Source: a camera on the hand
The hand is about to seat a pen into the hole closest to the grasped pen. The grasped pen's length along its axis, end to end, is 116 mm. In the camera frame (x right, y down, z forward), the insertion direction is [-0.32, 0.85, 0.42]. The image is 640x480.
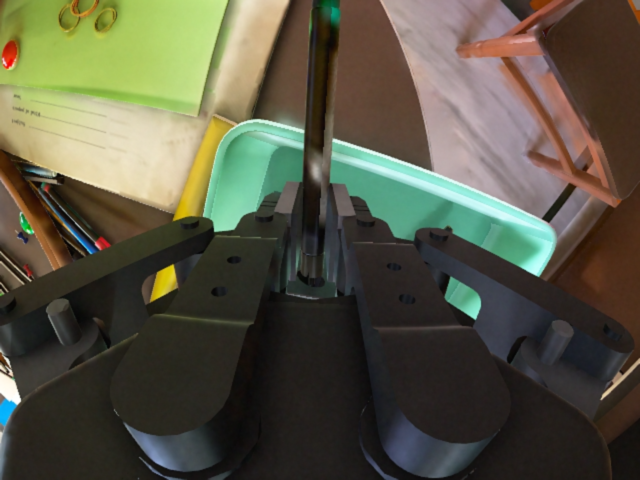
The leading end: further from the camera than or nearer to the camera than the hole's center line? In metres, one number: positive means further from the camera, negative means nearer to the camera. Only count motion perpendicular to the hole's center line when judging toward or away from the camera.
-0.0068

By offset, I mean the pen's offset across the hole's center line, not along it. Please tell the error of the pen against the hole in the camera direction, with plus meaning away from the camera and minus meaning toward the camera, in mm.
-6.8 mm

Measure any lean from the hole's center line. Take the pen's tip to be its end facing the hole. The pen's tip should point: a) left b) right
a

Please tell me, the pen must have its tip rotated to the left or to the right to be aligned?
To the left.

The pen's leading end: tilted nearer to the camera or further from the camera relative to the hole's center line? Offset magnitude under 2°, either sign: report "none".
further

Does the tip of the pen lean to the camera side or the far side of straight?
It leans to the far side, by 5°.

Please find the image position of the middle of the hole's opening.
[310, 278]

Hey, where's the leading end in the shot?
[311, 285]

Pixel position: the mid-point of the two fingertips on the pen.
[314, 213]

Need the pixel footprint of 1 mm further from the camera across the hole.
1.2

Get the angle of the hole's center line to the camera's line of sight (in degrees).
58°

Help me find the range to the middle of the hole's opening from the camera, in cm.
14.4 cm

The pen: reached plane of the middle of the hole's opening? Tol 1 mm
yes

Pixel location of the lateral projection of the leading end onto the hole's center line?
[311, 277]

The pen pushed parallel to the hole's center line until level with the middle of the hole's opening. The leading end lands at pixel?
[310, 287]
